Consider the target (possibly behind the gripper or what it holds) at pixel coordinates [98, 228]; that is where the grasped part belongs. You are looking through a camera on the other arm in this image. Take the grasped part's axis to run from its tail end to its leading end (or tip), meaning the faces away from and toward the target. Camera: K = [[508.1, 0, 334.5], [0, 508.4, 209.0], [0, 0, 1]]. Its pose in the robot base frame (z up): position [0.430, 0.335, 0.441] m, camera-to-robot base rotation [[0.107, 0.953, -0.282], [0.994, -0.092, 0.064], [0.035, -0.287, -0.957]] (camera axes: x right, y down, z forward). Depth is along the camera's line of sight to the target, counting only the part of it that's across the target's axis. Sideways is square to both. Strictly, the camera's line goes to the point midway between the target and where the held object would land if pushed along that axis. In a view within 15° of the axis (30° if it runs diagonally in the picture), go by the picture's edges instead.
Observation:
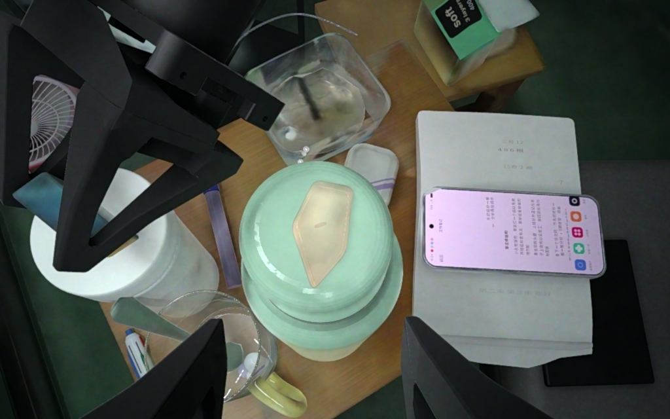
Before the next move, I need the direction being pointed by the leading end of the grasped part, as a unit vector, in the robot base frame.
[0.01, 0.16, -0.99]
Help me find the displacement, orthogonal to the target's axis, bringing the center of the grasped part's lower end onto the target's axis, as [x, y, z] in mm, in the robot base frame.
[-7.9, -12.0, 0.0]
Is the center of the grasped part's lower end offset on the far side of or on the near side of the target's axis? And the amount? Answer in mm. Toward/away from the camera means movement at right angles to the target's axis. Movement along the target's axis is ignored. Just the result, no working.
14.3 mm to the near side
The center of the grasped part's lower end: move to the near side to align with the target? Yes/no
no
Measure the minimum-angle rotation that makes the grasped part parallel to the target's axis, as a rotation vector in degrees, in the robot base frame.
[-9, 0, 0]
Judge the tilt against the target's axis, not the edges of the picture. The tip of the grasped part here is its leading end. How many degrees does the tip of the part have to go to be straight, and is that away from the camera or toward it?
8°, away from the camera
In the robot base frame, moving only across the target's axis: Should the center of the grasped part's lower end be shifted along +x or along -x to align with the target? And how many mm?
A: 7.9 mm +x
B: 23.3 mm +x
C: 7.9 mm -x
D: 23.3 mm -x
C
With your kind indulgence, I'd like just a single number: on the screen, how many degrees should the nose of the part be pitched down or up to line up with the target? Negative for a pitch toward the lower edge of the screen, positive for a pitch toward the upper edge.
-5°
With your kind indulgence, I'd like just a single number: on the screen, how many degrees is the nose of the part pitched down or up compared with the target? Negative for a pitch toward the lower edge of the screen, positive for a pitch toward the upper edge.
+5°
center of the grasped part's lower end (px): (95, 224)
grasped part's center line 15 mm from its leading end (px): (74, 215)
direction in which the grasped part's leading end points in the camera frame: [0.13, 0.27, 0.95]
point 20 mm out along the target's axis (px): (81, 218)
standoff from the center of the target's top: 33.3 mm
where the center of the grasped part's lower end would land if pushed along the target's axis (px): (121, 240)
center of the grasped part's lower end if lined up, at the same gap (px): (68, 210)
